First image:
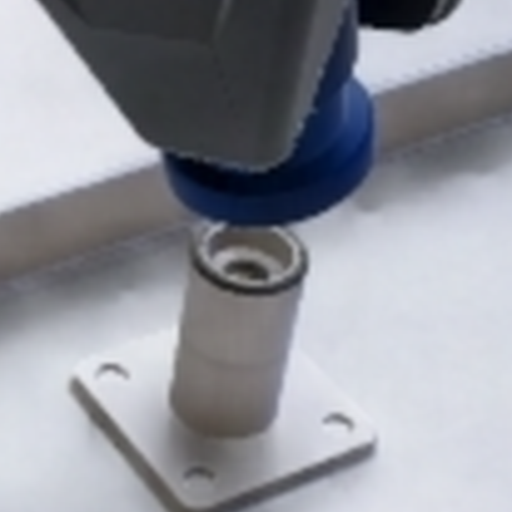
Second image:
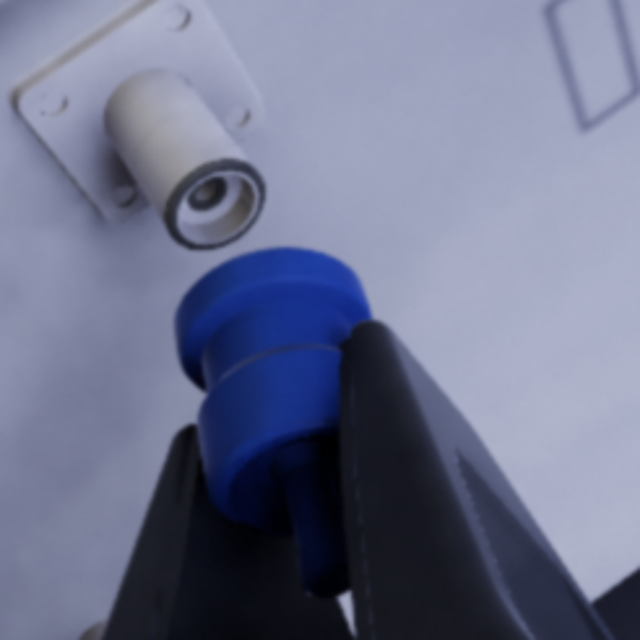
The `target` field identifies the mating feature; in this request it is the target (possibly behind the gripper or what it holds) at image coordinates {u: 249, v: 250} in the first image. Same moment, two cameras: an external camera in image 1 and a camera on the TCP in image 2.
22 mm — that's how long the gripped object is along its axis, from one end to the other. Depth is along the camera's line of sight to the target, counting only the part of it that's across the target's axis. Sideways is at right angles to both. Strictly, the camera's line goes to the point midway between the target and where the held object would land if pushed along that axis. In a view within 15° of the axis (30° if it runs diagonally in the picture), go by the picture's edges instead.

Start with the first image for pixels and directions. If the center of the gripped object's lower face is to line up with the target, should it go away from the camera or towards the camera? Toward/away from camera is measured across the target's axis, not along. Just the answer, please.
away

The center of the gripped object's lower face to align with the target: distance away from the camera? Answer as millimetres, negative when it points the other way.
2

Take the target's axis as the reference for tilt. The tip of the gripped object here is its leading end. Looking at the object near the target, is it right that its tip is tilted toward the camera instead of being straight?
No

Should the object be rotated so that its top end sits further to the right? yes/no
yes

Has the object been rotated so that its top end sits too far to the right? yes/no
no
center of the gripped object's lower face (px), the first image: (269, 155)
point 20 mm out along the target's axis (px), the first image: (292, 10)
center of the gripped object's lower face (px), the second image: (269, 311)
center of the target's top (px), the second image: (218, 208)
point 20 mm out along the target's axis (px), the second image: (339, 379)
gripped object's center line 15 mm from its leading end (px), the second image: (310, 488)
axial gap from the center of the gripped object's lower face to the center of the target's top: 10 mm
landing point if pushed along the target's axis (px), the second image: (214, 231)
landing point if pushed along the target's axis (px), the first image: (249, 270)
